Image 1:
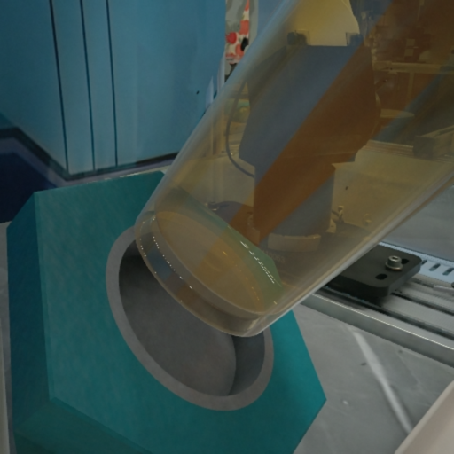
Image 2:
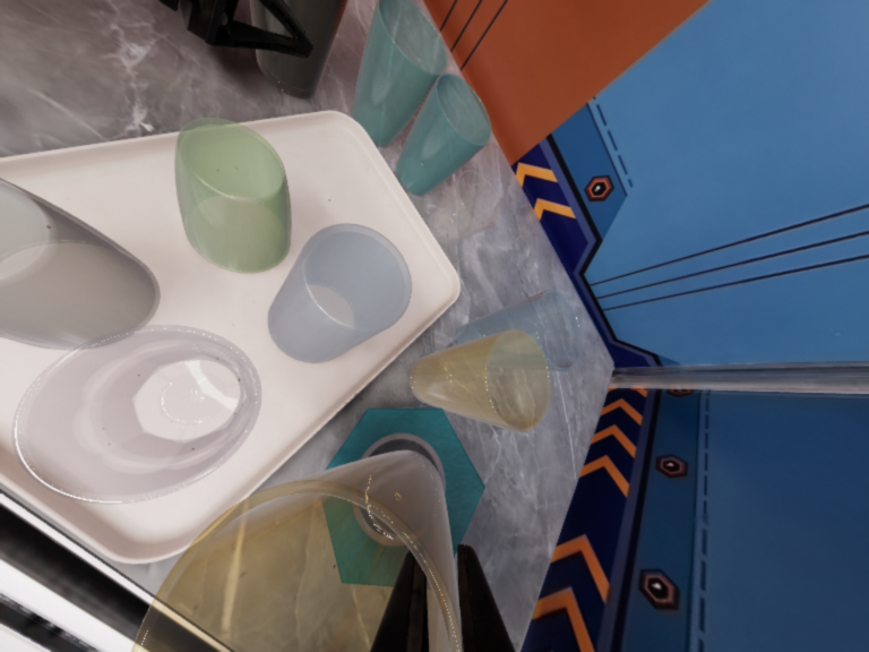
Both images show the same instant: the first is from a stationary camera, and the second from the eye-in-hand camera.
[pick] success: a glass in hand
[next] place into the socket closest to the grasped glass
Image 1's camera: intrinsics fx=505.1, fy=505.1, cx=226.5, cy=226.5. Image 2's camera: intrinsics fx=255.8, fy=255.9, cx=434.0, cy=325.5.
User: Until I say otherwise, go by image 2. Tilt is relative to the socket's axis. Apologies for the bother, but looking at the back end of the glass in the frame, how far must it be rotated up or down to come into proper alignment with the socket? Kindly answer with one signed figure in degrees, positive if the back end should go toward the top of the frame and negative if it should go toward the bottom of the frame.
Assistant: +13°

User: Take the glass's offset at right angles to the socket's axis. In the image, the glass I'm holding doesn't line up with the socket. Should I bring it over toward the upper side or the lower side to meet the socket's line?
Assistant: upper

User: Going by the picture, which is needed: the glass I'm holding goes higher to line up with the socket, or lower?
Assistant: higher

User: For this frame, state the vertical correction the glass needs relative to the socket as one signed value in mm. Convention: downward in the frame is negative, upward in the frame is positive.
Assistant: +6 mm

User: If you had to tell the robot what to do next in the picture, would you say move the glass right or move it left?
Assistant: I'd say move it left.
